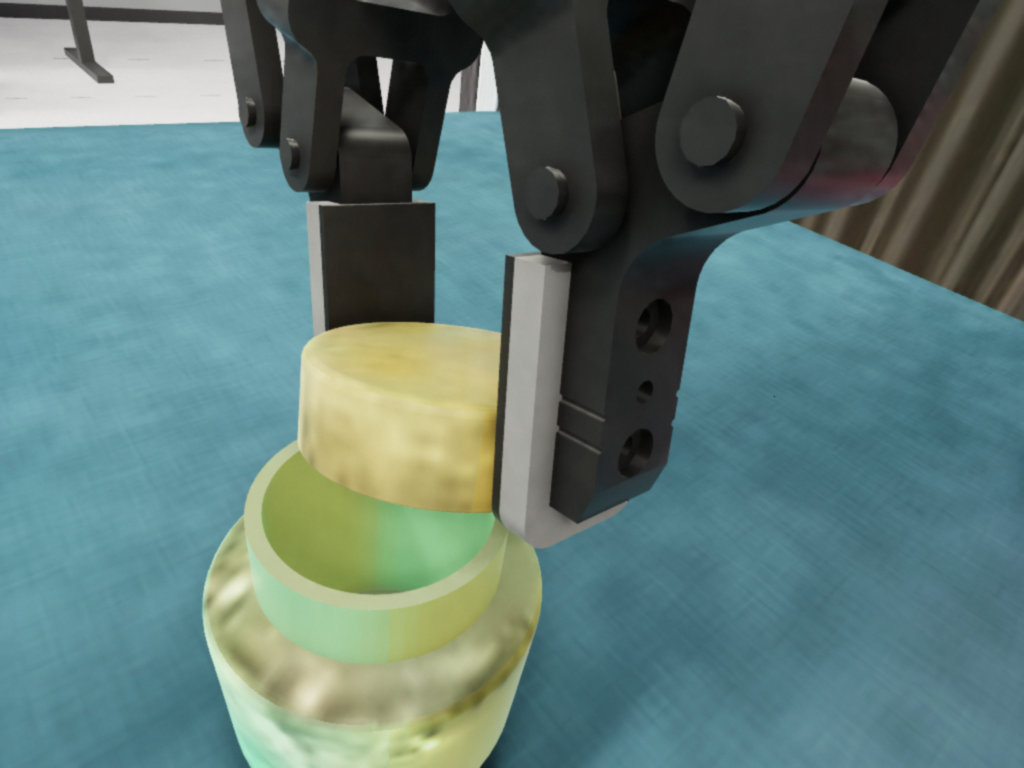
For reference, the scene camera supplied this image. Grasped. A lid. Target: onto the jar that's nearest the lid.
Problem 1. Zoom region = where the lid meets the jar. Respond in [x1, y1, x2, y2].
[130, 130, 690, 690]
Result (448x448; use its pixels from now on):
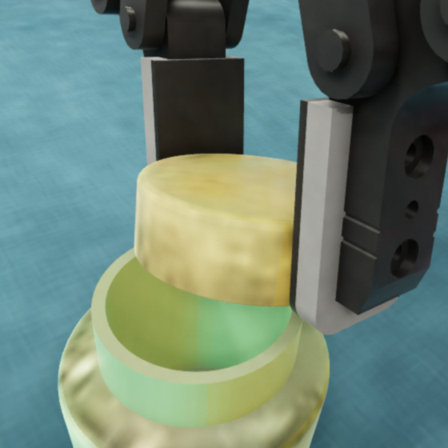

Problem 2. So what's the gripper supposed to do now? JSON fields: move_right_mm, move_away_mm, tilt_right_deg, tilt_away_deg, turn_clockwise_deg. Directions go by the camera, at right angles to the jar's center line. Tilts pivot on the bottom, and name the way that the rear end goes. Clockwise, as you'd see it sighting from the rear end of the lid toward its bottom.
{"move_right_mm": -9.7, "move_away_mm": -6.2, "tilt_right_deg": -2, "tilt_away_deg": -17, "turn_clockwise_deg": 0}
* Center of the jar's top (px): (202, 295)
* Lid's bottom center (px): (252, 250)
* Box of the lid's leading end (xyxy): [134, 211, 365, 306]
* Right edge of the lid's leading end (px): (362, 259)
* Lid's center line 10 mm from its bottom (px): (258, 204)
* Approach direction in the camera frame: [-0.13, 0.81, 0.57]
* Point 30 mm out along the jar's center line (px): (205, 169)
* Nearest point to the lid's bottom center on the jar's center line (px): (203, 268)
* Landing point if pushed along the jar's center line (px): (250, 275)
